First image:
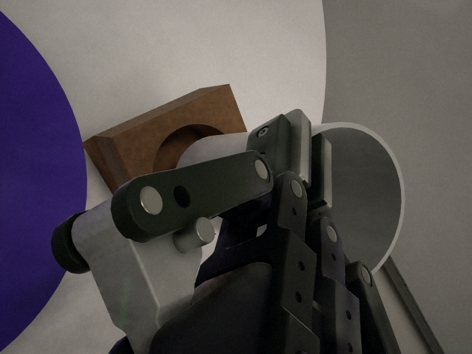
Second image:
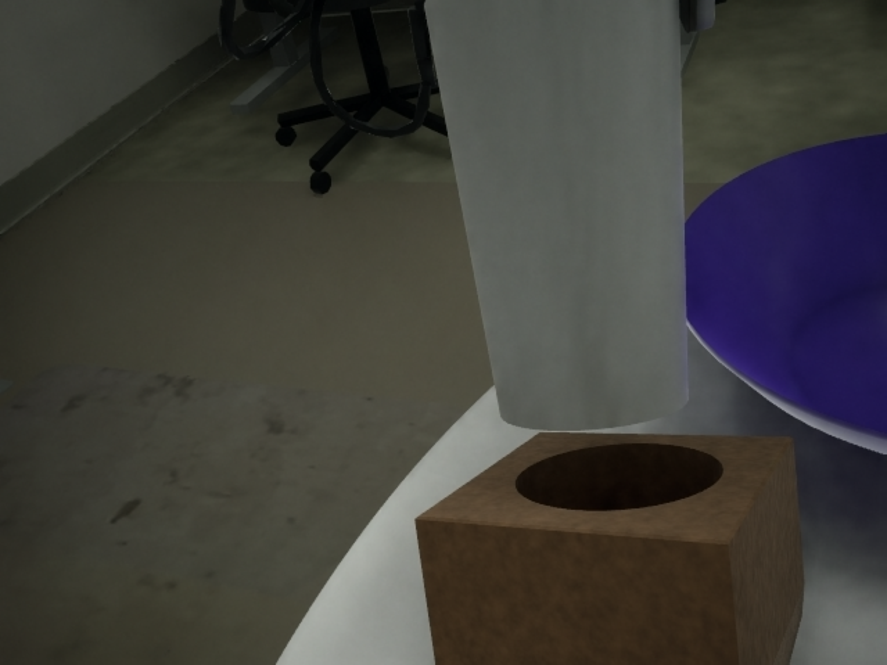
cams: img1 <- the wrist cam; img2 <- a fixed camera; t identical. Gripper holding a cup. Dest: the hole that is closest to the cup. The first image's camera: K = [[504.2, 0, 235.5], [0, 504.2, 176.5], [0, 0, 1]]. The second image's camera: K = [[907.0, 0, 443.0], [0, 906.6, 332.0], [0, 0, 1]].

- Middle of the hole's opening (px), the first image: (198, 171)
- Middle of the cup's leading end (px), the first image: (216, 180)
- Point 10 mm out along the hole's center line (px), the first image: (204, 172)
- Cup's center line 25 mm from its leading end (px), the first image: (236, 185)
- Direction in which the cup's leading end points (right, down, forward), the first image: [-0.46, -0.09, 0.89]
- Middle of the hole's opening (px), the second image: (616, 473)
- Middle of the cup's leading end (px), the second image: (592, 405)
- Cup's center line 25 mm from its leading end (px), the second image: (583, 317)
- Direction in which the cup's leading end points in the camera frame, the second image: [0.12, 0.98, 0.14]
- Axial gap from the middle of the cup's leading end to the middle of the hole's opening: 2.02 cm
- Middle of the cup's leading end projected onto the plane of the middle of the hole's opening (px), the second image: (600, 474)
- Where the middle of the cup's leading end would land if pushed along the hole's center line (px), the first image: (202, 177)

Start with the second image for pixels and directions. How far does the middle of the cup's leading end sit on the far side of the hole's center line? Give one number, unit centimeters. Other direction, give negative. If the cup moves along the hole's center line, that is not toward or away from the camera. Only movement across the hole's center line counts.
0.07
